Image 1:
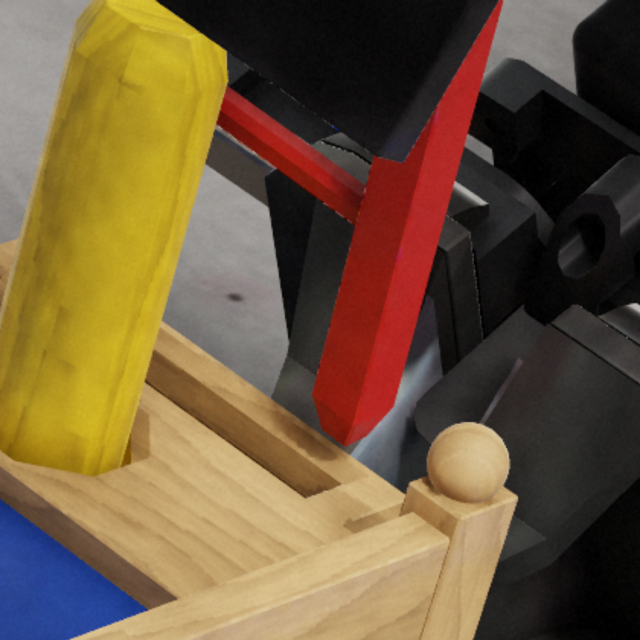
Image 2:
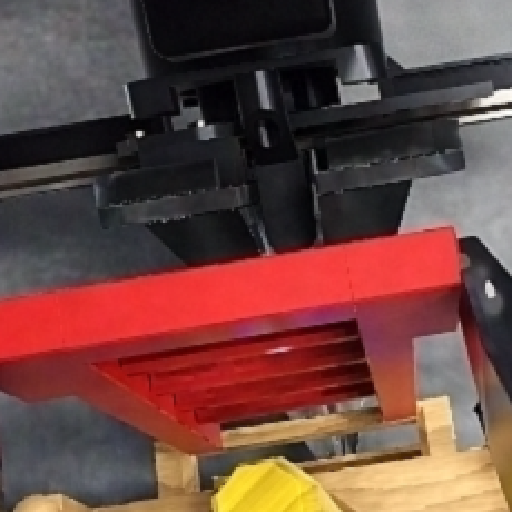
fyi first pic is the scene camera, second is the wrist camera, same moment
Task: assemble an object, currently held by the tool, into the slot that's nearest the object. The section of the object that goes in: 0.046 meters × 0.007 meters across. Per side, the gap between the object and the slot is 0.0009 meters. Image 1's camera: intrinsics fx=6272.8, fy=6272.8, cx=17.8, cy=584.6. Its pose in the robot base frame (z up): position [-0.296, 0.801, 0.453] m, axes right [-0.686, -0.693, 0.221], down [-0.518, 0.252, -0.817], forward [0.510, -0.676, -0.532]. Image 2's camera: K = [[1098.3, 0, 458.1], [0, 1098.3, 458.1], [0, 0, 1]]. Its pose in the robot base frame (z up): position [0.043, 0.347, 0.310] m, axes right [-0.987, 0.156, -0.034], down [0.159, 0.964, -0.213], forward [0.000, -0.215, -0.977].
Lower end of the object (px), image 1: (223,343)
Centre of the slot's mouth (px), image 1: (179,375)
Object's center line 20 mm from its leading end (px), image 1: (257,205)
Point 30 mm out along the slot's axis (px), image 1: (242,153)
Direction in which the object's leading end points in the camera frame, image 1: [-0.17, 0.76, 0.63]
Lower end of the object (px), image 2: (303,422)
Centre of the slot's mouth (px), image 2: (304,451)
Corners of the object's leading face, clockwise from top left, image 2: (194,429), (407,392), (411,415), (198,452)
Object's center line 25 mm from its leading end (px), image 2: (288,403)
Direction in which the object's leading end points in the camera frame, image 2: [-0.03, 0.11, 0.99]
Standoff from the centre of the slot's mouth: 3.7 mm
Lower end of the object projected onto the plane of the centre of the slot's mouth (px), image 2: (306,426)
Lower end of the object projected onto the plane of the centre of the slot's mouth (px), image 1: (215,370)
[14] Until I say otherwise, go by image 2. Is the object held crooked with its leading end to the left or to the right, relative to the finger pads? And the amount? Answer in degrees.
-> 1 deg left
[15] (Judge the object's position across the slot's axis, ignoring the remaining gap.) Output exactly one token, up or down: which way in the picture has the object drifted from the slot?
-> up
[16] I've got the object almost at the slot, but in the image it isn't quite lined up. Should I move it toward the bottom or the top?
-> bottom
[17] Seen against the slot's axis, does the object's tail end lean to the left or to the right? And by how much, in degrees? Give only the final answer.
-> 4 deg right
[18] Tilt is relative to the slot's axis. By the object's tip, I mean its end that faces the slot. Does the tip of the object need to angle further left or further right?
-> Further right
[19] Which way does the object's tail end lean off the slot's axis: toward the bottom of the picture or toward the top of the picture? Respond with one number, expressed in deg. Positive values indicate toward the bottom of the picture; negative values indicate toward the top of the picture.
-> 6
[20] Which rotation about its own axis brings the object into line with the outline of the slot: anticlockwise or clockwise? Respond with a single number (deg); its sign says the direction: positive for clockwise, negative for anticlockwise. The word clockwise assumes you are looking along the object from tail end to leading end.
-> 1
